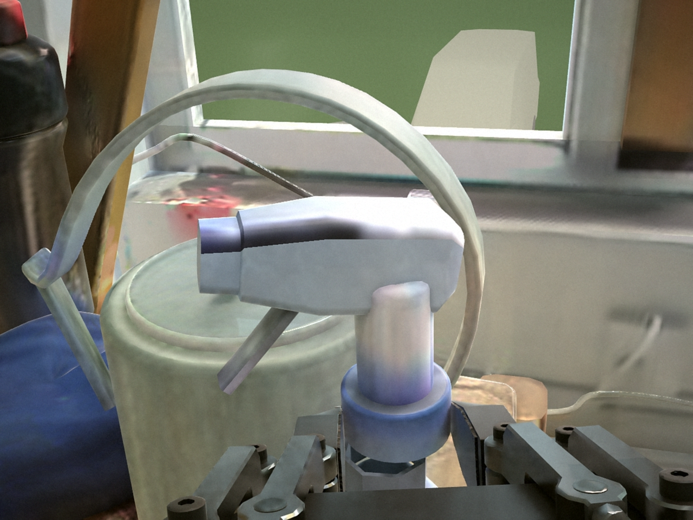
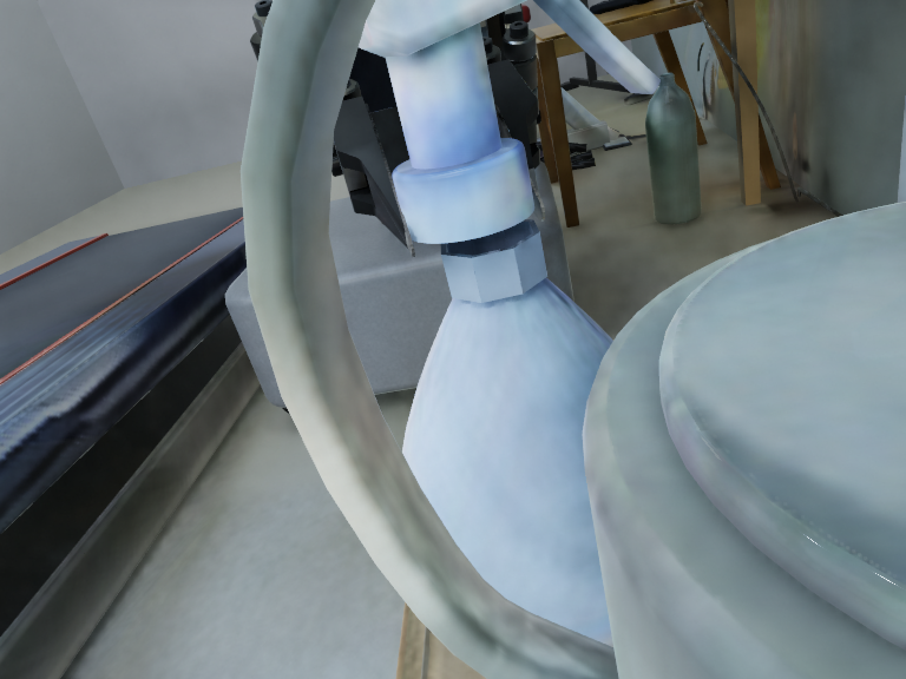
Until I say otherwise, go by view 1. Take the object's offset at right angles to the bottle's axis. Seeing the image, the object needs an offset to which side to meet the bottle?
The left
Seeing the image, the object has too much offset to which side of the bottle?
The right
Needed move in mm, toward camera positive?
2.4 mm
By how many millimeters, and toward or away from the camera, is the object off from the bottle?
2.4 mm away from the camera.
